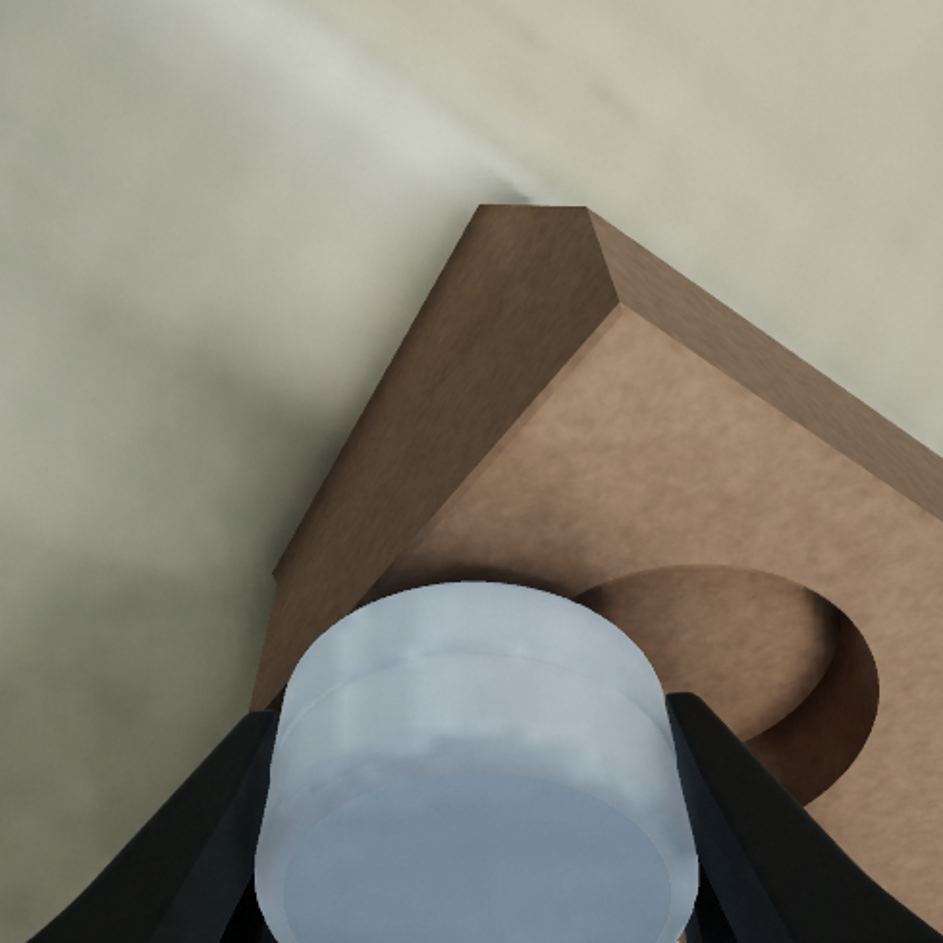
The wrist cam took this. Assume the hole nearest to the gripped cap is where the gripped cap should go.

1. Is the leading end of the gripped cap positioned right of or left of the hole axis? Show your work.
Leading end at (473, 725), hole at (681, 717)
Gap along the axis ≈ 2.7 mm
Pushed straight in, it lands at (472, 705)
Its miss has a component of 205.2 px left
Scale that way ≈ 9.08 px/mm
Offset = 205.2 / 9.08 = 22.6 mm
So: left
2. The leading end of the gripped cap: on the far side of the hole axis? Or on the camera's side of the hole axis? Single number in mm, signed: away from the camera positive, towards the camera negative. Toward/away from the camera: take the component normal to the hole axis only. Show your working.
Leading end at (473, 725), hole at (681, 717)
Gap along the axis ≈ 2.7 mm
Pushed straight in, it lands at (472, 705)
Its miss has a component of 34.5 px towards the camera
Scale that way ≈ 6.53 px/mm
Offset = 34.5 / 6.53 = 5.3 mm
So: -5.3
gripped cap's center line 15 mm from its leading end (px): (475, 852)
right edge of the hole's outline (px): (879, 695)
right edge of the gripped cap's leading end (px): (665, 705)
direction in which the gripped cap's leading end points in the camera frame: [0.01, -0.46, 0.89]
